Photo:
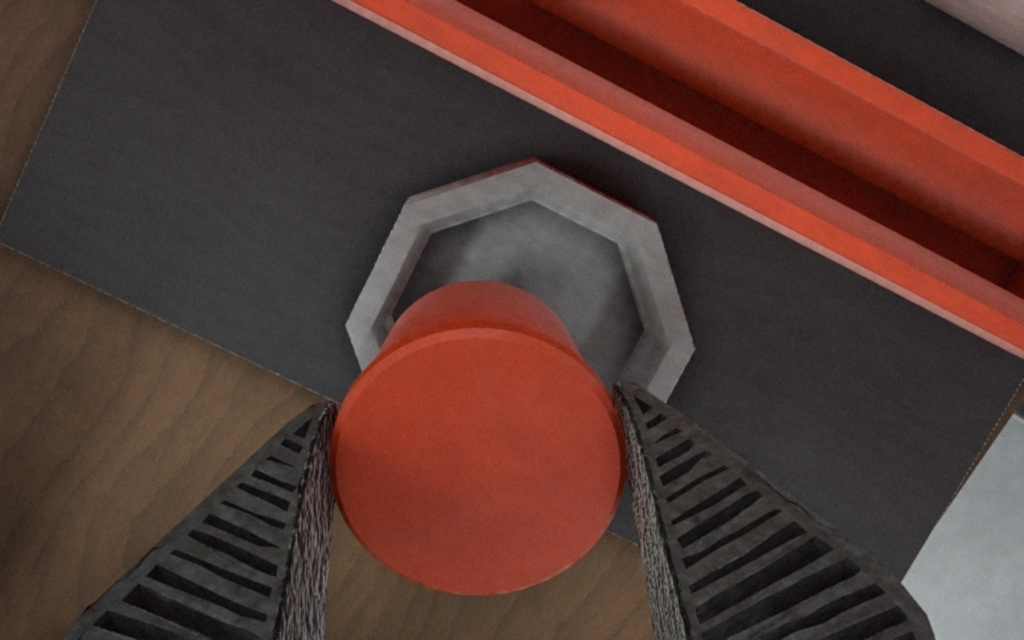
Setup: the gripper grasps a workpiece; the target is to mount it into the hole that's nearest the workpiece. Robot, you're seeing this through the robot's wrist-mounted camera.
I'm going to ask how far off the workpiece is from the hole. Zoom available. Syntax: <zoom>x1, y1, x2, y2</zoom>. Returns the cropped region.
<zoom>130, 60, 710, 640</zoom>
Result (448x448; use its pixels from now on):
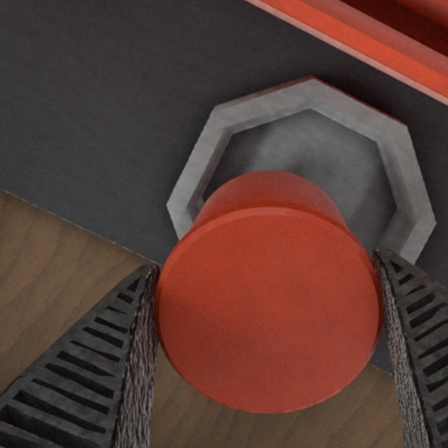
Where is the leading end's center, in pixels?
(269, 242)
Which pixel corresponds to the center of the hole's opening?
(301, 214)
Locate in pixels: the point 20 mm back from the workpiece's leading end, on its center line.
(269, 283)
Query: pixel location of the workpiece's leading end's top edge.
(269, 169)
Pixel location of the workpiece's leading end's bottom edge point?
(270, 311)
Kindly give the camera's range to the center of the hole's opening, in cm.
18.8 cm
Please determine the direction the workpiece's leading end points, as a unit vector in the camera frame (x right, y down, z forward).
[-0.02, -0.34, 0.94]
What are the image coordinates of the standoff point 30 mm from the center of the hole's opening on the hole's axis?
(308, 248)
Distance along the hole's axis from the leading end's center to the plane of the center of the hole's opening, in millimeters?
Unclear from nearly end-on: probably 0 to 12 mm. A side view would help.
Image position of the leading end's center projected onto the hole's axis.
(302, 219)
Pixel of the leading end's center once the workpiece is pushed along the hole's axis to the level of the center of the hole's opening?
(269, 236)
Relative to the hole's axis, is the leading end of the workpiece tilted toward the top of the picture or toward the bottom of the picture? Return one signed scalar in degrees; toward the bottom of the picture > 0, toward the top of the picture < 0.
-9
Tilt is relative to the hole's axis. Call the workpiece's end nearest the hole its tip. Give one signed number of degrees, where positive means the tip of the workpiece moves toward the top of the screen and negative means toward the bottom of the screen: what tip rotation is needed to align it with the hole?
-9
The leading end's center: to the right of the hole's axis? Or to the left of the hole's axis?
left
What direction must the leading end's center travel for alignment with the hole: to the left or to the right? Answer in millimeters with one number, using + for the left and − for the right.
-6.9
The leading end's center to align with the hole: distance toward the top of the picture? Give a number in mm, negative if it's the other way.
4.9
